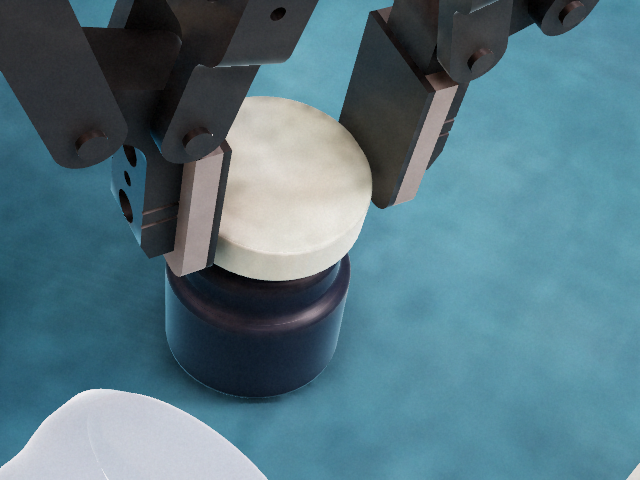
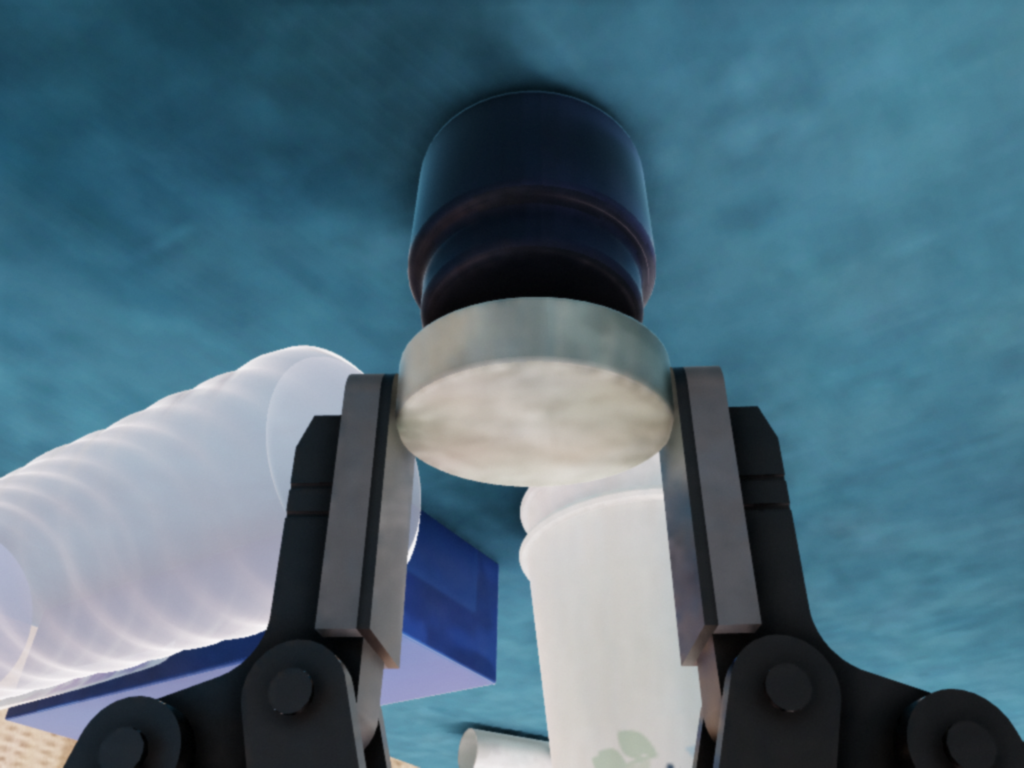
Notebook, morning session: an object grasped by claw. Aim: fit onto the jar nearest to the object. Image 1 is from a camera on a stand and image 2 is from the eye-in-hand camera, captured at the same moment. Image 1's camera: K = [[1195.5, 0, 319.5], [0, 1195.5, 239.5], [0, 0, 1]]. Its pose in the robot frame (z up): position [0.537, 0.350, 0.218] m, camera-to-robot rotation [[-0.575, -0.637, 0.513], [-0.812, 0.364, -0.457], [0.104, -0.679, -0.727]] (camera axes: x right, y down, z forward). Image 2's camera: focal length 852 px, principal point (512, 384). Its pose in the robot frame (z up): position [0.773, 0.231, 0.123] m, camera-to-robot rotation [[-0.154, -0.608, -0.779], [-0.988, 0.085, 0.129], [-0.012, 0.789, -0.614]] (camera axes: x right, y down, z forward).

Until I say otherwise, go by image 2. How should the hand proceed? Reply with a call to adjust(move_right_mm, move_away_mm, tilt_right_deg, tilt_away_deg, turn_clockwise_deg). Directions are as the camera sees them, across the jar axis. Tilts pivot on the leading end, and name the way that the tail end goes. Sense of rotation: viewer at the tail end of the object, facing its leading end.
adjust(-0.3, -0.4, 0, -8, 0)
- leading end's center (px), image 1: (267, 201)
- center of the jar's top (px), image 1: (262, 228)
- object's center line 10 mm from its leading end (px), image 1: (274, 170)
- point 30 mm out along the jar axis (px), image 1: (273, 120)
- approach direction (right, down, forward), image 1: [-0.10, 0.68, 0.73]
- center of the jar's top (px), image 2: (531, 328)
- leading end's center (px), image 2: (534, 372)
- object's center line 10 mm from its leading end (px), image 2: (534, 432)
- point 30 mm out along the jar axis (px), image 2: (532, 497)
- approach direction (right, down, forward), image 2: [0.01, -0.79, 0.61]
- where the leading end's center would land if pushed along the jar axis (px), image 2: (534, 330)
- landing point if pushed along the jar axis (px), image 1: (264, 228)

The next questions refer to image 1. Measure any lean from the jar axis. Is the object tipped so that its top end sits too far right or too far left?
right

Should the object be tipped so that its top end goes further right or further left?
left
